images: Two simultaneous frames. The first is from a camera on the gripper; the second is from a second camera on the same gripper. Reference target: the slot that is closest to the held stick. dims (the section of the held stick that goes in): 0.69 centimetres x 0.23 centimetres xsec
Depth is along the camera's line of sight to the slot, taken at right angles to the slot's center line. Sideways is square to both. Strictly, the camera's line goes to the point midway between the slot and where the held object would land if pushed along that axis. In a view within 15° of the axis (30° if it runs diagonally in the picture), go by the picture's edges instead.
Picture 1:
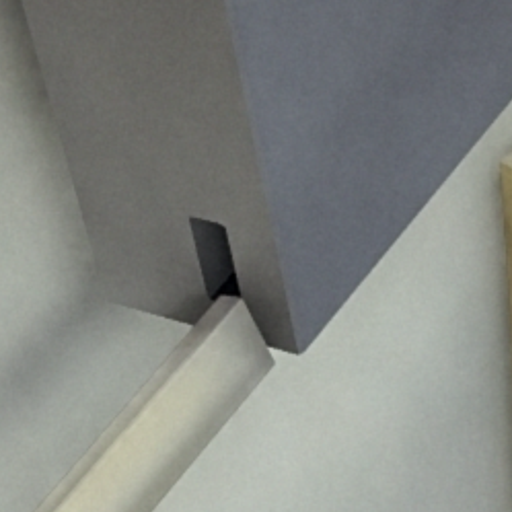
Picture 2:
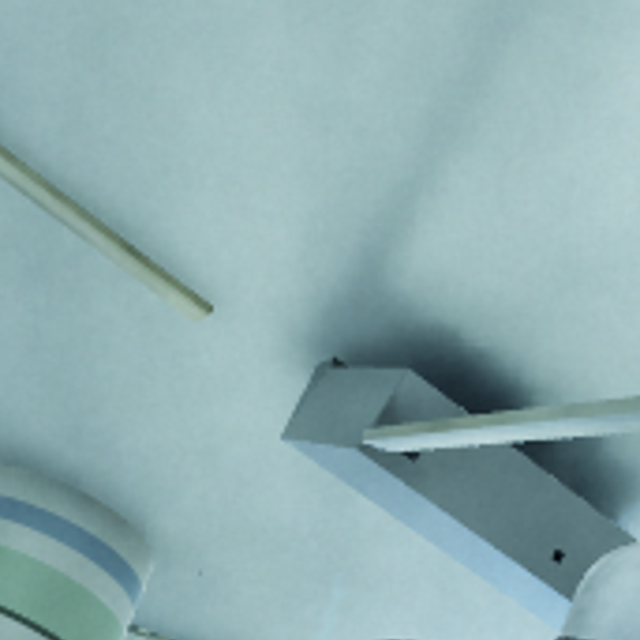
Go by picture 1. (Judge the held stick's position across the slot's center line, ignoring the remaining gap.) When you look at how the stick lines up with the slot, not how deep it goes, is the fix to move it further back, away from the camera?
No
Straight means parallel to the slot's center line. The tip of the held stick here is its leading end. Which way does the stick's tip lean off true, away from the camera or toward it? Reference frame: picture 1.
Toward
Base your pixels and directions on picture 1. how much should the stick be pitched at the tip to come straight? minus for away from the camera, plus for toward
-5°
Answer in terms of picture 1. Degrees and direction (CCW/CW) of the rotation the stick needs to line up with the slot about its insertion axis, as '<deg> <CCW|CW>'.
14 CW
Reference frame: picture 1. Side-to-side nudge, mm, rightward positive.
-4.9 mm
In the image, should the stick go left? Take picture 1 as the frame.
Yes
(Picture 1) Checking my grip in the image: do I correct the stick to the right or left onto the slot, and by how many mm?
Left, 4.9 mm
